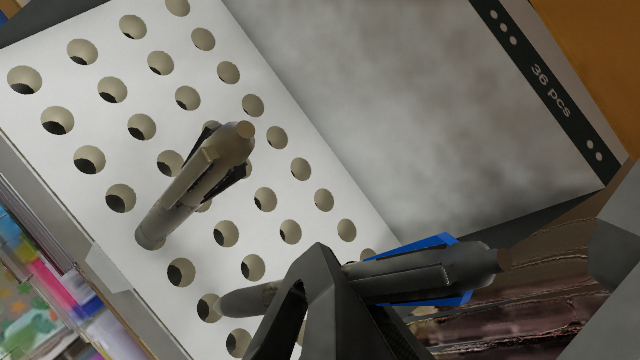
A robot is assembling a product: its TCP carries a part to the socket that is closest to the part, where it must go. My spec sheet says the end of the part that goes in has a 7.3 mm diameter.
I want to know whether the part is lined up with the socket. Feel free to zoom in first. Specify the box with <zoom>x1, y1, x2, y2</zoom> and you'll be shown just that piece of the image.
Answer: <zoom>180, 250, 280, 350</zoom>
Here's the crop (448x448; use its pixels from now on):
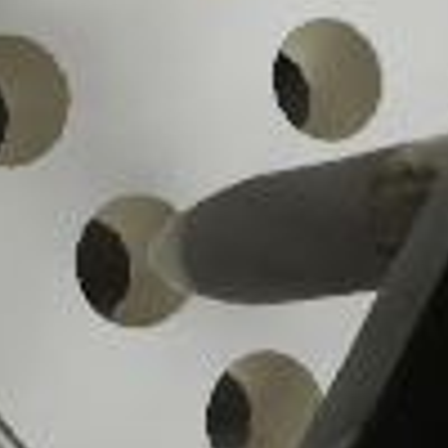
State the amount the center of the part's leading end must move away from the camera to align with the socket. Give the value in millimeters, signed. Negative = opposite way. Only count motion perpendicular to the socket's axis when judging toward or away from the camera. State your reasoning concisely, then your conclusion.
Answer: Leading end at (160, 257), socket at (138, 261)
Gap along the axis ≈ 0.2 mm
Pushed straight in, it lands at (159, 257)
Its miss has a component of 21.4 px away from the camera
Scale that way ≈ 10.52 px/mm
Offset = 21.4 / 10.52 = 2.0 mm
=> -2.0
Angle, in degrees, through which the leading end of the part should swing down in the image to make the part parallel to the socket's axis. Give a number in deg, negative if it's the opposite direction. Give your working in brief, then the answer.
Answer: Leading end at (160, 257)
30 mm back along its center line: (310, 232)
If it were straight, that would be at (302, 229)
The difference has a component of 4.2 px down in the image
At about 12.59 px/mm, that's 4.2 / 12.59 = 0.3 mm
Its back end leans asin(0.3 / 30) = 1° that way, so its leading end points up in the image
=> 1
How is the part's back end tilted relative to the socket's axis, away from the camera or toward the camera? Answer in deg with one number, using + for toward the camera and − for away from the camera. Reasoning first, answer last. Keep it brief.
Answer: If it were straight, the part would be seen about 22° from end-on
It's seen about 24° from end-on
Its back end leans 24 - 22 = 2° away from the camera, so its leading end points toward the camera
=> -2
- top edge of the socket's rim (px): (128, 194)
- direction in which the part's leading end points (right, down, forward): [-0.56, 0.25, 0.79]
